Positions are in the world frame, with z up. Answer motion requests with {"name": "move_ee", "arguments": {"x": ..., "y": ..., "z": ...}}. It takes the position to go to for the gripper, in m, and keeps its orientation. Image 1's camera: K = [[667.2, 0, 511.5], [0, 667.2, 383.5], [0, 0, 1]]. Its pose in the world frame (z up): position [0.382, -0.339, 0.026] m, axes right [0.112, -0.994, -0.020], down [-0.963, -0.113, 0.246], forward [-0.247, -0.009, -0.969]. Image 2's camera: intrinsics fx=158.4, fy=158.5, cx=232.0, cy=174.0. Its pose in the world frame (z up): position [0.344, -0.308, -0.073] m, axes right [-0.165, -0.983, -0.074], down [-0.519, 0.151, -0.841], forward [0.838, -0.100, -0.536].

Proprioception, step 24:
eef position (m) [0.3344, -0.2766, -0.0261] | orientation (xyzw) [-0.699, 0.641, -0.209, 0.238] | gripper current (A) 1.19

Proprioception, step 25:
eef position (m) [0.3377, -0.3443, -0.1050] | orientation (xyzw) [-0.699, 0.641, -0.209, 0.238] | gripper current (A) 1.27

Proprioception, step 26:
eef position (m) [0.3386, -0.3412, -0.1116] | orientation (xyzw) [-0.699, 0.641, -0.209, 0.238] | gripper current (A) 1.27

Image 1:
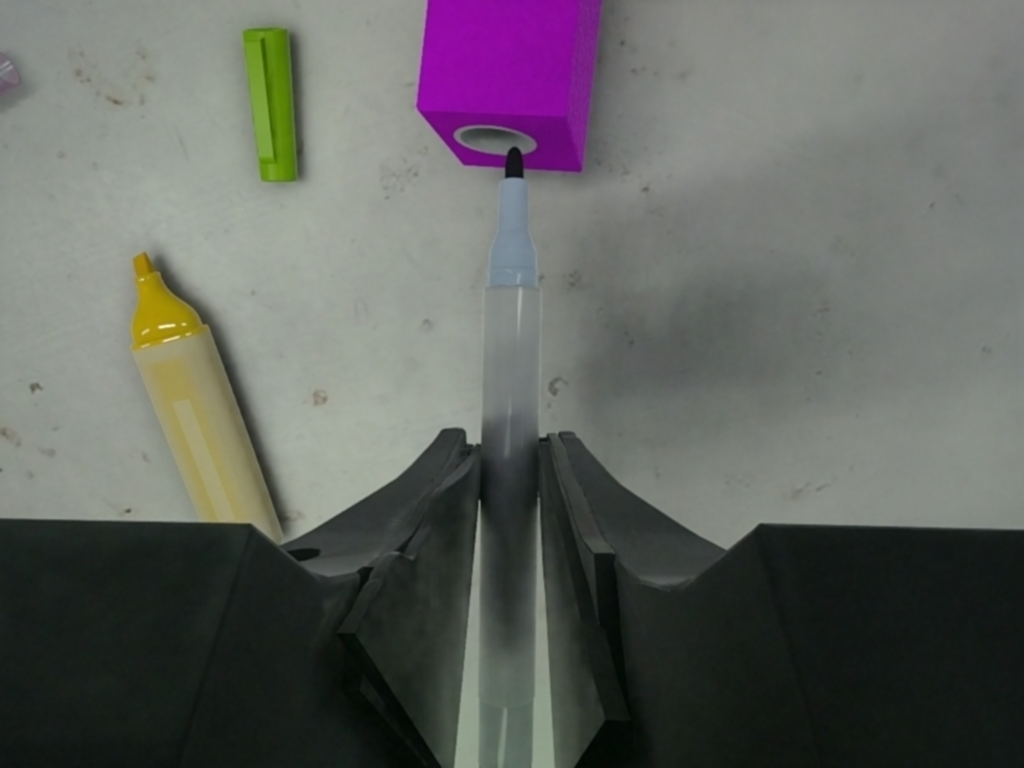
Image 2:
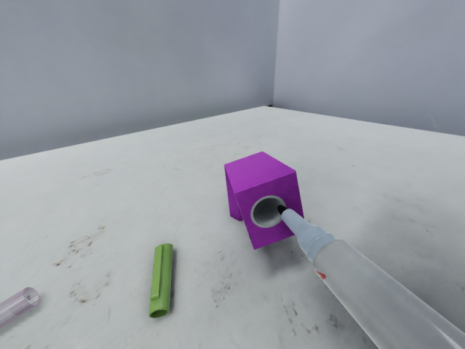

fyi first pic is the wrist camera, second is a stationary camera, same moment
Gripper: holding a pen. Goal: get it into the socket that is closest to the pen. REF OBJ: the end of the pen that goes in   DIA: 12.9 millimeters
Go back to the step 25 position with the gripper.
{"name": "move_ee", "arguments": {"x": 0.3377, "y": -0.3443, "z": -0.1050}}
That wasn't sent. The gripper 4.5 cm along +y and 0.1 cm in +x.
{"name": "move_ee", "arguments": {"x": 0.3396, "y": -0.2962, "z": -0.1116}}
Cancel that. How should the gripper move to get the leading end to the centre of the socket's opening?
{"name": "move_ee", "arguments": {"x": 0.3397, "y": -0.3366, "z": -0.1155}}
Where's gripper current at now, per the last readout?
1.27 A
